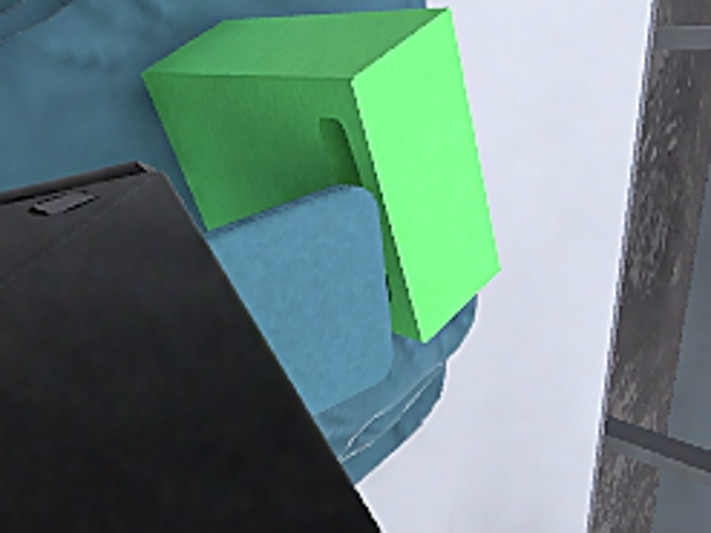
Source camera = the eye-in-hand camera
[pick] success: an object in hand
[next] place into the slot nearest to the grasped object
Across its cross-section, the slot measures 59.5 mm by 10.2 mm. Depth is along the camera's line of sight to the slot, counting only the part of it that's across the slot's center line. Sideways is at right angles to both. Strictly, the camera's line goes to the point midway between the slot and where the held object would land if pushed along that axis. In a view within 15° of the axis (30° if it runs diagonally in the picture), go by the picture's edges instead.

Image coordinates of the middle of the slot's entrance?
[358, 215]
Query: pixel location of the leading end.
[377, 280]
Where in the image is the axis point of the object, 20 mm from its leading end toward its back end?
[319, 305]
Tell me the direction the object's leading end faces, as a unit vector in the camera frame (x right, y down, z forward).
[0.86, -0.35, 0.38]
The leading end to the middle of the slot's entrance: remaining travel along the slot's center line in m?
0.0089 m
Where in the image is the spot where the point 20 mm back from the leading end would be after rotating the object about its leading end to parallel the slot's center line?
[329, 323]
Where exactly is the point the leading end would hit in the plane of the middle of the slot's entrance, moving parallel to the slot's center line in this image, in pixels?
[398, 261]
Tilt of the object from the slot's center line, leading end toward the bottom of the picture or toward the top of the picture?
Down
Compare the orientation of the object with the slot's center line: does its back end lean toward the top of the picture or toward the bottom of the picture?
Up
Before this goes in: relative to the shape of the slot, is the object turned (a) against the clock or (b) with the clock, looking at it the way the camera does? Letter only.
a
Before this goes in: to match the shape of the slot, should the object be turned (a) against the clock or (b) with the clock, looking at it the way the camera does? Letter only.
b
